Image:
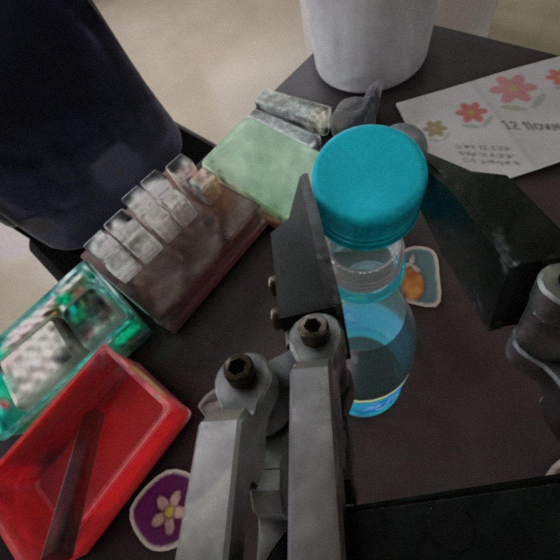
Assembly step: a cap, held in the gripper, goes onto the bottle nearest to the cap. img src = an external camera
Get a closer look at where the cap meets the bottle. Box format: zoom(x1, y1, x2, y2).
zoom(250, 100, 470, 320)
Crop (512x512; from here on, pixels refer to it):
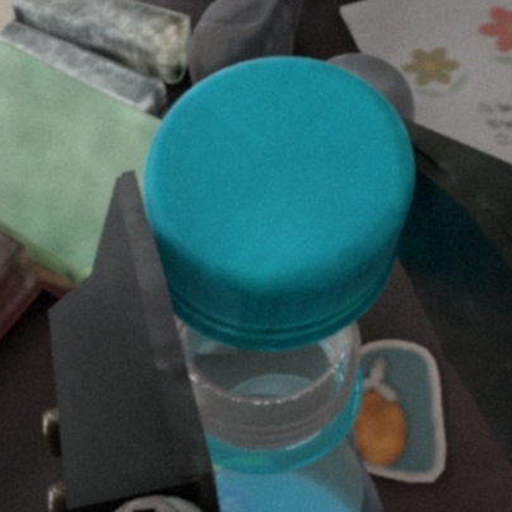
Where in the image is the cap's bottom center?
(266,236)
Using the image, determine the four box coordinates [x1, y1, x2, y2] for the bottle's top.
[171, 255, 355, 409]
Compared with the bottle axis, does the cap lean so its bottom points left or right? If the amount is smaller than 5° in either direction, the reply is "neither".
neither
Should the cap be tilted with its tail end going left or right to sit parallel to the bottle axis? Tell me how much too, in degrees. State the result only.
left, 3°
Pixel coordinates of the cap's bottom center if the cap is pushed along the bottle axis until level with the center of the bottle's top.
(265,271)
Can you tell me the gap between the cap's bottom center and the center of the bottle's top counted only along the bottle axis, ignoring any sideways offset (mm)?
8 mm
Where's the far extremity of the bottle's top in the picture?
(264,254)
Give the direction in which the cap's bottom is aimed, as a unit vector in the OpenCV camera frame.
[0.17, 0.25, 0.95]
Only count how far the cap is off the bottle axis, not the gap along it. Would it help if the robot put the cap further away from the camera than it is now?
No
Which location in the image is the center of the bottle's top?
(261,329)
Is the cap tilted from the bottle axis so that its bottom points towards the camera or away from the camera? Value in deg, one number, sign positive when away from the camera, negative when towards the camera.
+10
